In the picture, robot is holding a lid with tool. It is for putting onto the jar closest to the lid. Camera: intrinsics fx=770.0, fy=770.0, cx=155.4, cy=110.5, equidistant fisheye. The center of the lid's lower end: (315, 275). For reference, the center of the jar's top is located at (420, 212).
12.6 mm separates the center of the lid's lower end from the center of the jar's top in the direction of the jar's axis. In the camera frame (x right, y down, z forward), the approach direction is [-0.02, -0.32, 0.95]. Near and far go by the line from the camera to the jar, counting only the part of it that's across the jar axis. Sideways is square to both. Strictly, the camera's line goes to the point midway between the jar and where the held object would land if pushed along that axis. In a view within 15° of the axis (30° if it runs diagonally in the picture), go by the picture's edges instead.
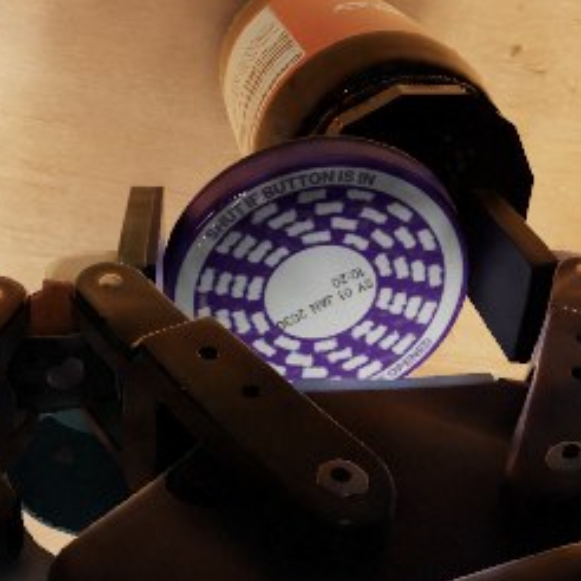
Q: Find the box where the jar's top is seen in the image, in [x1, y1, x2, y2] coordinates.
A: [298, 92, 531, 319]
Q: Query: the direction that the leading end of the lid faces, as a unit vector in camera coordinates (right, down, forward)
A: [0.02, -0.37, 0.93]
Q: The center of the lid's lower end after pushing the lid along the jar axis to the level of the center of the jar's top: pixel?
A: (304, 247)
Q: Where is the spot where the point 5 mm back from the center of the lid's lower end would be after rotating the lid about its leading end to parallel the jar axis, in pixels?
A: (320, 287)
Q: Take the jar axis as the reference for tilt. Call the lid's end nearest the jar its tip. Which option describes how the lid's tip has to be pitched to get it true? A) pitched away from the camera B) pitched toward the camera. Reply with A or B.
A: A
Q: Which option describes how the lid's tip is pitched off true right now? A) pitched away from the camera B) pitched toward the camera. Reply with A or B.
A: B
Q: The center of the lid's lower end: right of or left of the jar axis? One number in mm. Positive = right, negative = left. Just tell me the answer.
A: -27.6
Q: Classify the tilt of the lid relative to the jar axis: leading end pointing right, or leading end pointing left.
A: right
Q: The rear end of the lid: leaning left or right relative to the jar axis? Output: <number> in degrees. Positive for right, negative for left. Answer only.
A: -3
